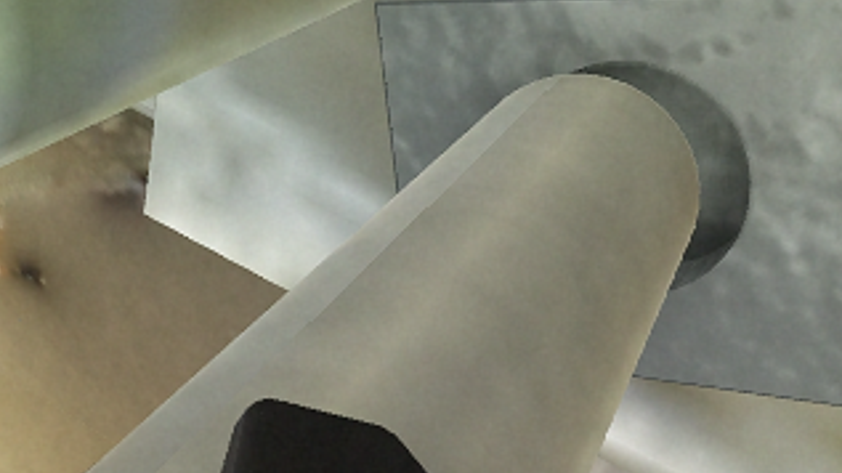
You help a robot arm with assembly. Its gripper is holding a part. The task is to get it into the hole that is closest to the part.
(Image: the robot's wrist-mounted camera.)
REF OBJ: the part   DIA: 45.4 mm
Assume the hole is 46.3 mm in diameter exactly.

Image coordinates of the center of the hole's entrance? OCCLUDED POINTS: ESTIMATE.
(625, 183)

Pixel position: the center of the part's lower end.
(576, 195)

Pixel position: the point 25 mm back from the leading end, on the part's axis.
(542, 242)

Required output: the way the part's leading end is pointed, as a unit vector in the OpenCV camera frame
[0.39, -0.49, 0.78]

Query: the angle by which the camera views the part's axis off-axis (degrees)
22

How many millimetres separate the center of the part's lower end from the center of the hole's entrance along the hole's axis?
6.6 mm

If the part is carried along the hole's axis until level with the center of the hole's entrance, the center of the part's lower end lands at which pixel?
(588, 183)

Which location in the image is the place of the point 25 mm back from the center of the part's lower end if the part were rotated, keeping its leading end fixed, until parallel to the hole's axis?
(524, 246)

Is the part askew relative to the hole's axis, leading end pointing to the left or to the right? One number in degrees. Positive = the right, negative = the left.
-7

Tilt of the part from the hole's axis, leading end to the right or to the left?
Left

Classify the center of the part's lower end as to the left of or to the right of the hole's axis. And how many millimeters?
7.3 mm left

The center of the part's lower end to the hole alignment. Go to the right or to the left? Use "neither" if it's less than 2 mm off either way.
Right

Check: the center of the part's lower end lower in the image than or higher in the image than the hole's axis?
Lower

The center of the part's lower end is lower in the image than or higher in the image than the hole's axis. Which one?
Lower

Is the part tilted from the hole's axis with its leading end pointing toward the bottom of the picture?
Yes

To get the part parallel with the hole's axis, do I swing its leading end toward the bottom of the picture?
No
